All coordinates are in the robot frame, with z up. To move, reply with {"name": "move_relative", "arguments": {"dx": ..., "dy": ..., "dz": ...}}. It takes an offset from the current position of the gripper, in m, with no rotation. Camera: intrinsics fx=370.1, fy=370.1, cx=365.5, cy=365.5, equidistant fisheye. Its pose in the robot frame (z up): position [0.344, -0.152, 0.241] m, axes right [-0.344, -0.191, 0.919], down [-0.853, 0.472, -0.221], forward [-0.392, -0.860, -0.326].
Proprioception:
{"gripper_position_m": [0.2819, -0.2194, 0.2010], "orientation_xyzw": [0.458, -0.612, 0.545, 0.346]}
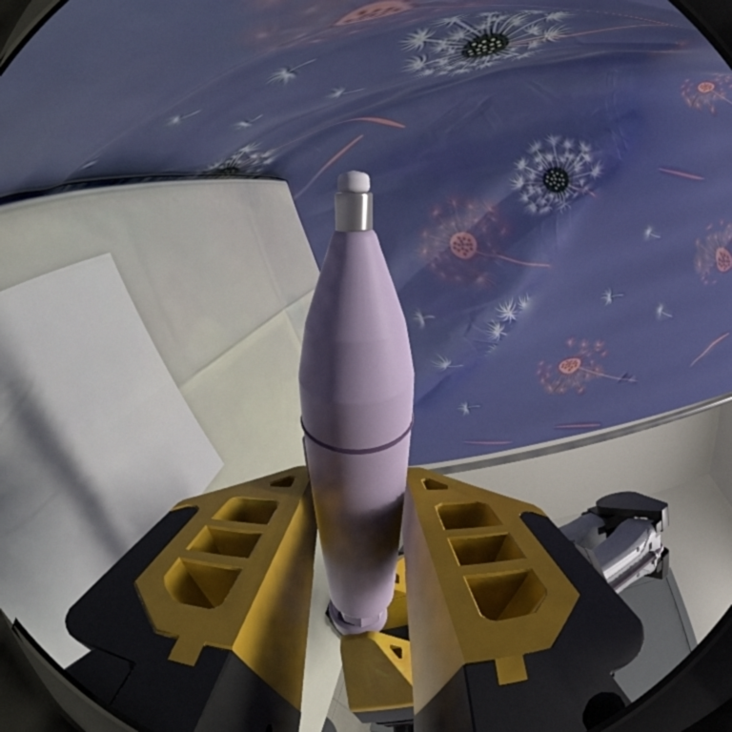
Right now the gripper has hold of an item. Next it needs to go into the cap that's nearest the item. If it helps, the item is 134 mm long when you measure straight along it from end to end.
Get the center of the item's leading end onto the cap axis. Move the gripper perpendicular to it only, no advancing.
{"name": "move_relative", "arguments": {"dx": 0.0007, "dy": -0.0018, "dz": -0.0026}}
